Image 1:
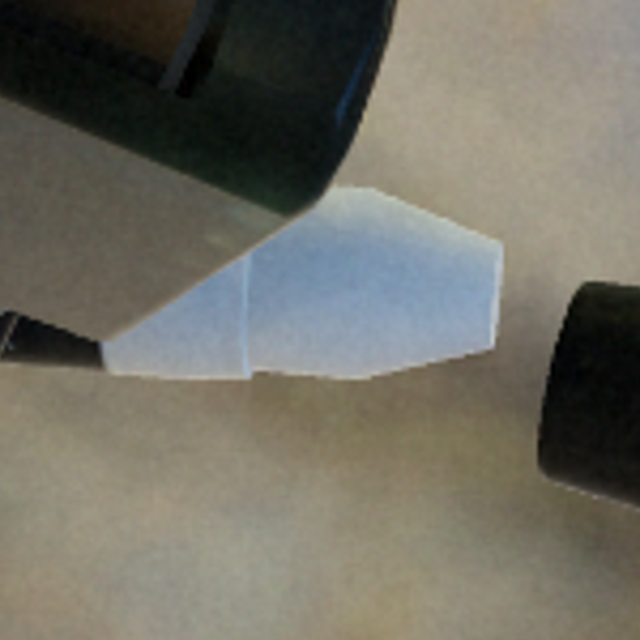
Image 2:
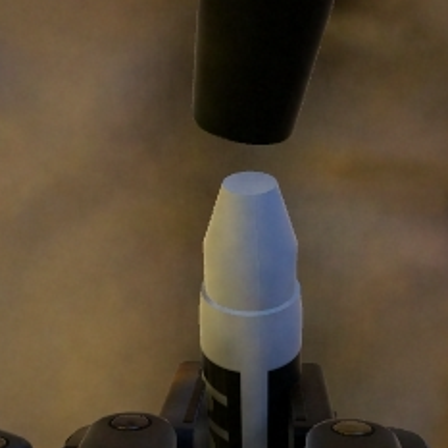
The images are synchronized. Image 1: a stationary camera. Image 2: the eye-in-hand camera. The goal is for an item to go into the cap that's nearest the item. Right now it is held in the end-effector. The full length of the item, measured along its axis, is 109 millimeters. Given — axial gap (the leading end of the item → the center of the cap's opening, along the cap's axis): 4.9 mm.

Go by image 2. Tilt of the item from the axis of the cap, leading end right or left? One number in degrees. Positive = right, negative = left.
-11

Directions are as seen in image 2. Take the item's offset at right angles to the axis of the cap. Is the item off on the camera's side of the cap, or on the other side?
the camera's side

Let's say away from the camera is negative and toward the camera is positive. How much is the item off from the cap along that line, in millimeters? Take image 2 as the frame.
+9.8 mm

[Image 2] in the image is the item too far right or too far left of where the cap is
too far right

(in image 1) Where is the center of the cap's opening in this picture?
(565, 379)

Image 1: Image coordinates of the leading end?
(496, 295)

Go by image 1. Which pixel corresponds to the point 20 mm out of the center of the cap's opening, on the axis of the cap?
(319, 325)

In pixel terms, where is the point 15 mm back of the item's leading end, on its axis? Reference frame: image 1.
(298, 278)

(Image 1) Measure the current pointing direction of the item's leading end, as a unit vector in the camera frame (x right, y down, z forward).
[0.99, 0.08, -0.09]

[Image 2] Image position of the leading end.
(249, 182)

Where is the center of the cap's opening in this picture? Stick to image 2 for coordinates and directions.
(242, 123)

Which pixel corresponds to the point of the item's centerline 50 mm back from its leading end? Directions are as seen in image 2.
(251, 435)

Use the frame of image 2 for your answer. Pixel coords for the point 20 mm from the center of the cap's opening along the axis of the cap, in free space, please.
(222, 235)

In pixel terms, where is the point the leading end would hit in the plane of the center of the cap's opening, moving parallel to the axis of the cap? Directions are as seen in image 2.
(255, 151)

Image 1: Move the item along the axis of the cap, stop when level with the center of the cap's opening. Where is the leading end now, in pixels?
(559, 309)

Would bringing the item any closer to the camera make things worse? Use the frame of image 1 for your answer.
Yes

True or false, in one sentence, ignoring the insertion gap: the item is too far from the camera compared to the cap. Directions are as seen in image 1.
False, it is not too far from the camera.
